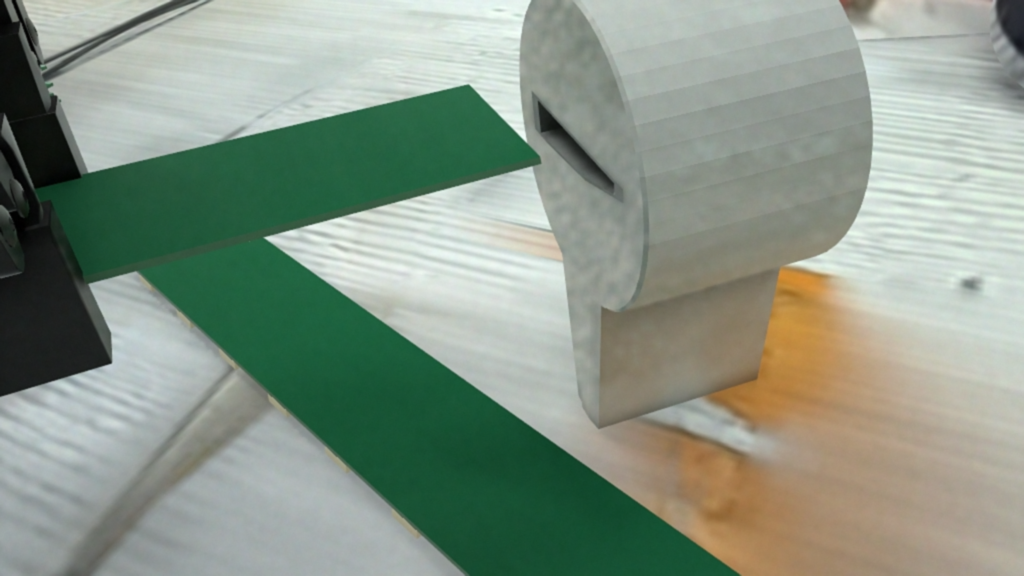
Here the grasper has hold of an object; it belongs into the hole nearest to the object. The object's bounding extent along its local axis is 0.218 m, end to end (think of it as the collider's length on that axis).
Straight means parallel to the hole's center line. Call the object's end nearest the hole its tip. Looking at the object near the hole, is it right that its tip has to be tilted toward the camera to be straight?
Yes

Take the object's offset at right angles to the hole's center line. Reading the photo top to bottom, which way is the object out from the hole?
Toward the top

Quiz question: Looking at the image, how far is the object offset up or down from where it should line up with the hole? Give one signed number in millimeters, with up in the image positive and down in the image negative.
+7.1 mm

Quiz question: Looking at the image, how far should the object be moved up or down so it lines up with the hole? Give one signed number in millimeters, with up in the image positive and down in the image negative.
-7.1 mm
